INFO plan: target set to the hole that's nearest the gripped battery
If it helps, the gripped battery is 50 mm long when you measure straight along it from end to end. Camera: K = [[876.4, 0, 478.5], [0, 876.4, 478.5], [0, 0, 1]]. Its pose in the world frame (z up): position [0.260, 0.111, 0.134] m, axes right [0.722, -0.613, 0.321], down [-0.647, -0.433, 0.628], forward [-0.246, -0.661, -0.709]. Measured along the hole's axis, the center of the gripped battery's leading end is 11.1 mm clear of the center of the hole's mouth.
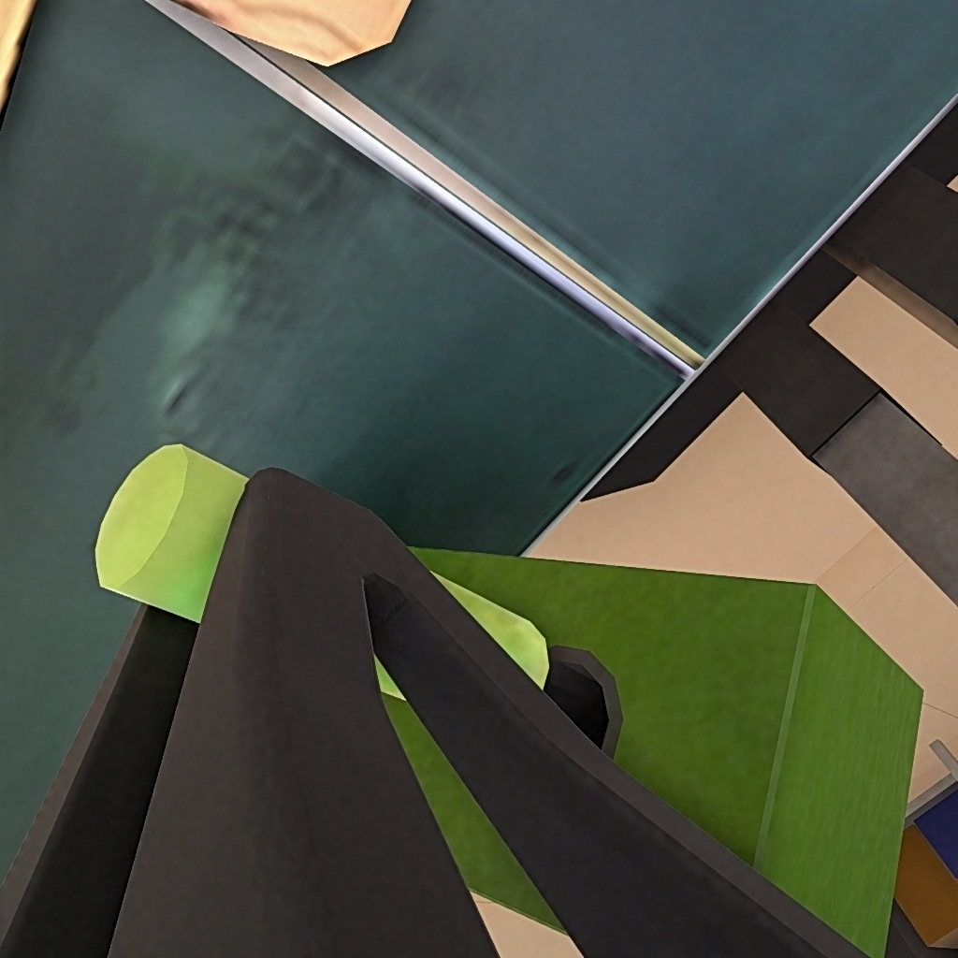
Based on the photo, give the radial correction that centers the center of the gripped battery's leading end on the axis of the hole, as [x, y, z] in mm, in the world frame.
[-2.5, 0.0, 1.9]
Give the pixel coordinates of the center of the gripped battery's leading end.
(509, 676)
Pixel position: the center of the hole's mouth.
(550, 724)
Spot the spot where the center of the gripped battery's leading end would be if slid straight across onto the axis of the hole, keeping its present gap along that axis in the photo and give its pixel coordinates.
(499, 701)
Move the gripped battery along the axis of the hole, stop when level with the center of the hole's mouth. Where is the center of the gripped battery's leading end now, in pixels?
(559, 700)
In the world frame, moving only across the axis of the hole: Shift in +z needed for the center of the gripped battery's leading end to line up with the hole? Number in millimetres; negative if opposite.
1.9
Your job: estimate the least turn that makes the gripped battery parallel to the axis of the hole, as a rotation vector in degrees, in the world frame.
[3, 0, -4]
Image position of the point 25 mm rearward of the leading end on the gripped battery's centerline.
(351, 607)
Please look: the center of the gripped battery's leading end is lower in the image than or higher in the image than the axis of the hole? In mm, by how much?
3.2 mm higher
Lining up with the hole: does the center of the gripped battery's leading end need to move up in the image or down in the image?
down
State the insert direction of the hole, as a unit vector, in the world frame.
[0.00, -1.00, 0.00]
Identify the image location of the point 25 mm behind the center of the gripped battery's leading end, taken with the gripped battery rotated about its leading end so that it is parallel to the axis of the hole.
(364, 606)
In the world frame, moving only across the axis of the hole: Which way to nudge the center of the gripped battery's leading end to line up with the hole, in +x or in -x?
-x
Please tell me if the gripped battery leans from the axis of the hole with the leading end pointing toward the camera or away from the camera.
toward
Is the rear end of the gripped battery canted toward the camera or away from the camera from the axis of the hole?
away
